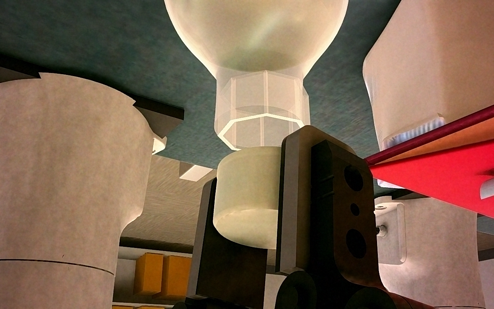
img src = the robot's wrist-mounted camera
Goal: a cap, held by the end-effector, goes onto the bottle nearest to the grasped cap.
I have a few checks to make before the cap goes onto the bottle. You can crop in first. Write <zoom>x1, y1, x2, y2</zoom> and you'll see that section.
<zoom>180, 60, 390, 270</zoom>
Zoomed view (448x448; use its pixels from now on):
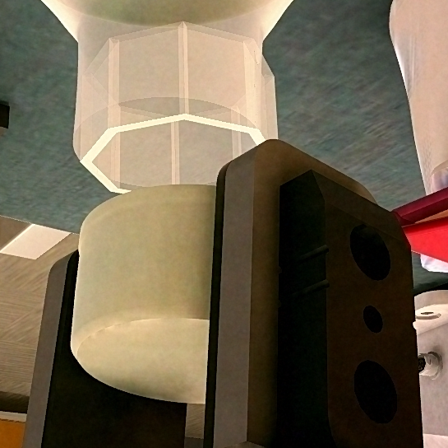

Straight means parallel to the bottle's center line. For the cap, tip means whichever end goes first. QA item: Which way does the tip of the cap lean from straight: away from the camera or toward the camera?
The tip leans 7° away from the camera.

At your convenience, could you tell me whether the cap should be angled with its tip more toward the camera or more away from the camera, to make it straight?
Toward

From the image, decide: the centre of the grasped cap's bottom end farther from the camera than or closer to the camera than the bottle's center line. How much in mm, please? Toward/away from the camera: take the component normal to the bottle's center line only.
7 mm farther

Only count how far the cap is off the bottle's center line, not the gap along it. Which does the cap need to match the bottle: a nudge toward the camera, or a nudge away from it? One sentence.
It needs a nudge toward the camera.
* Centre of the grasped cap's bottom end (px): (196, 245)
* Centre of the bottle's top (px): (179, 162)
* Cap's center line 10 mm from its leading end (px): (193, 314)
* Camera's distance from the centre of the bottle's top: 13.4 cm
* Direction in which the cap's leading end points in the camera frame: [0.08, -0.86, 0.50]
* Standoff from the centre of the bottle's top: 9 mm
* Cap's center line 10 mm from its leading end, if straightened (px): (198, 317)
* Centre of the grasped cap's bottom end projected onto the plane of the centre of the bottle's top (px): (195, 184)
